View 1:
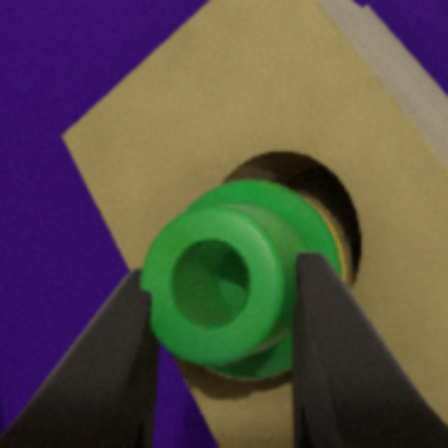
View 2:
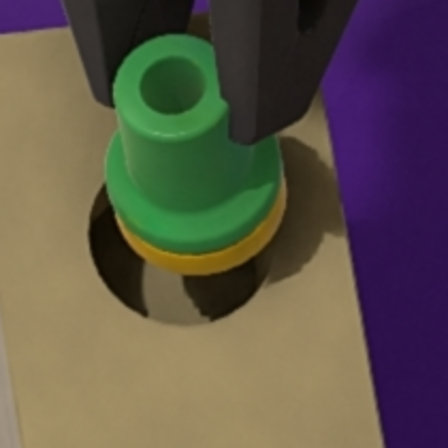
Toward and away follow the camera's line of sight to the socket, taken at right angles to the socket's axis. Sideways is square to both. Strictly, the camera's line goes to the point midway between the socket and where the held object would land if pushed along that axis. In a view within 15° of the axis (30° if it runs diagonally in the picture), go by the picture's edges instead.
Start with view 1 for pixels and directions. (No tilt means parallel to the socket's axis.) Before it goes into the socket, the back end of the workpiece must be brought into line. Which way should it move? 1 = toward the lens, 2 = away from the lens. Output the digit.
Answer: 2
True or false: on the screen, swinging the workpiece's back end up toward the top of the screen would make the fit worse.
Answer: False
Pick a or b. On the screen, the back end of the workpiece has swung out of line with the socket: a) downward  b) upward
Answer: a
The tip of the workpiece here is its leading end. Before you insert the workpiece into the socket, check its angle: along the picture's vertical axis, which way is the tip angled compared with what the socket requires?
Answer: Up
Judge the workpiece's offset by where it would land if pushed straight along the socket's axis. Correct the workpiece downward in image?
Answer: No
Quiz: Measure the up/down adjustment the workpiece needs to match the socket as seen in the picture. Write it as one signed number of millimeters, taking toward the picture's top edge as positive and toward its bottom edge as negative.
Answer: +4.0 mm
